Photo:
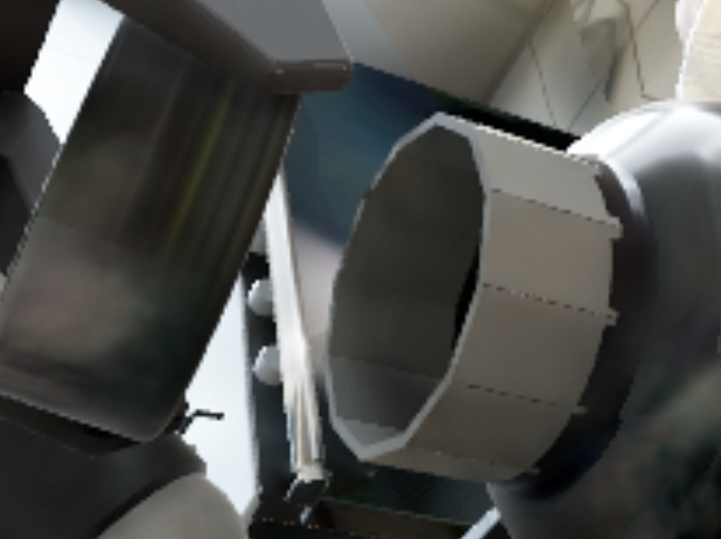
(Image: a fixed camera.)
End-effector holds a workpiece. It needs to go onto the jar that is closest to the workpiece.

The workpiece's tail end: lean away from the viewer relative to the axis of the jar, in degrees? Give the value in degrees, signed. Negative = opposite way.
11
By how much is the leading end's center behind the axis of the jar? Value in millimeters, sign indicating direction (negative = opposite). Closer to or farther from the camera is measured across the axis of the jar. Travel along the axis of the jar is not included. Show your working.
Leading end at [230, 244], jar at [398, 281]
Gap along the axis ≈ 18.9 mm
Pushed straight on, it lands at [379, 281]
Its miss has a component of 18.1 px away from the viewer
Scale that way ≈ 3.32 px/mm
Offset = 18.1 / 3.32 = 5.5 mm
Final answer: 5.5
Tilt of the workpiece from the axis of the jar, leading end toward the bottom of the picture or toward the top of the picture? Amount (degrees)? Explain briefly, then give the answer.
Leading end at [230, 244]
20 mm back along its center line: [59, 181]
If it were straight, that would be at [54, 201]
The difference has a component of 20.8 px toward the top of the picture
At about 9.3 px/mm, that's 20.8 / 9.3 = 2.2 mm
Its tail end leans asin(2.2 / 20) = 6° that way, so its leading end points toward the bottom of the picture
Final answer: Down, 6°
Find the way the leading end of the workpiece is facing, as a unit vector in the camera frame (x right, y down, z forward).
[0.89, 0.38, 0.24]
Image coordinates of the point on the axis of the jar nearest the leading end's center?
[245, 244]
